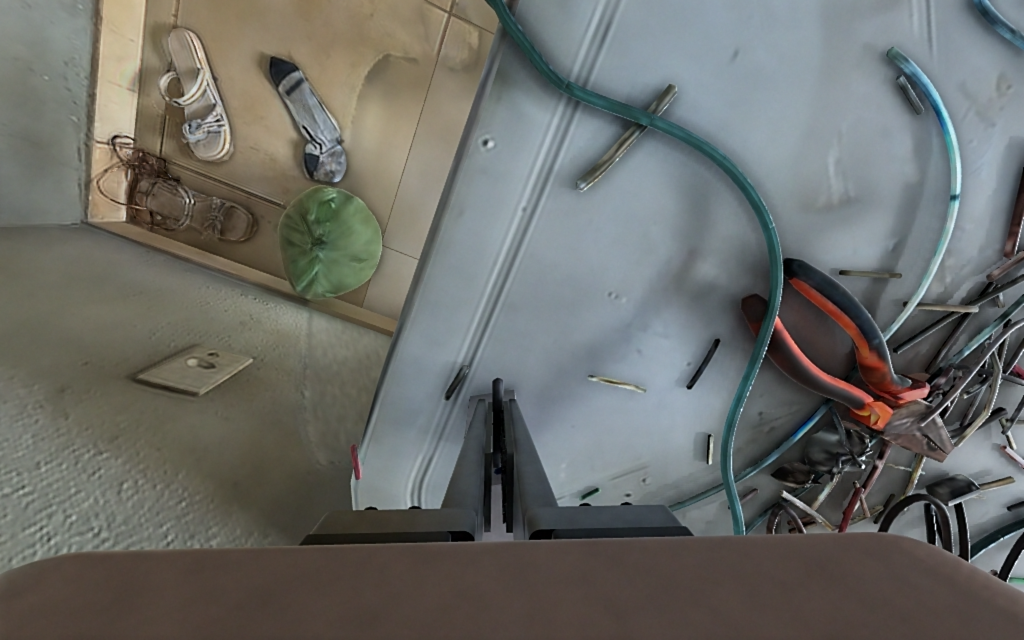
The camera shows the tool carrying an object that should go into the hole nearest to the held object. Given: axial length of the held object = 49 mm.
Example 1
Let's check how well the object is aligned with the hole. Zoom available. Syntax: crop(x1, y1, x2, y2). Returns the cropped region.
crop(450, 410, 550, 510)
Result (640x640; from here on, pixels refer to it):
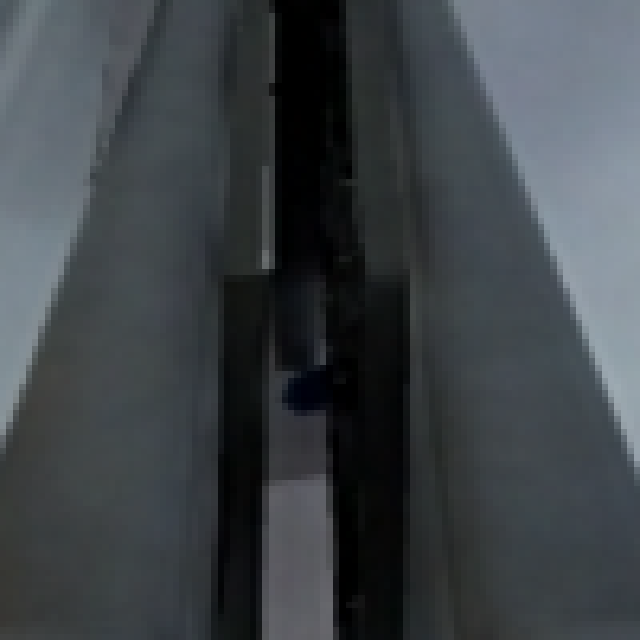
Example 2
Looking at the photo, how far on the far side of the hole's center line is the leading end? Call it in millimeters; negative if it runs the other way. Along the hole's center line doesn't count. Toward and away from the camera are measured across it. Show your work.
Leading end at (298, 372), hole at (330, 383)
Gap along the axis ≈ 1.2 mm
Pushed straight in, it lands at (300, 386)
Its miss has a component of 4.2 px to the far side
Scale that way ≈ 9.66 px/mm
Offset = 4.2 / 9.66 = 0.4 mm
Answer: 0.4
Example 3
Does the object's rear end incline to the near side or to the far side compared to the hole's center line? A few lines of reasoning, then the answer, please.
If it were straight, the object would be seen about 51° from end-on
It's seen about 43° from end-on
Its rear end leans 51 - 43 = 8° to the near side, so its leading end points to the far side
Answer: near side
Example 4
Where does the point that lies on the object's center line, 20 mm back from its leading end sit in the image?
(301, 152)
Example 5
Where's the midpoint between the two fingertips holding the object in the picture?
(301, 116)
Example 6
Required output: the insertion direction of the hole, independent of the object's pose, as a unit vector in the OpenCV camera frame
[0.14, 0.95, 0.28]
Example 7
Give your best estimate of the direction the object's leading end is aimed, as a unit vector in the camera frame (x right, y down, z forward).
[-0.03, 0.92, 0.40]
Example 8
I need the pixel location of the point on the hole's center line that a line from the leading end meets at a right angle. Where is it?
(328, 370)
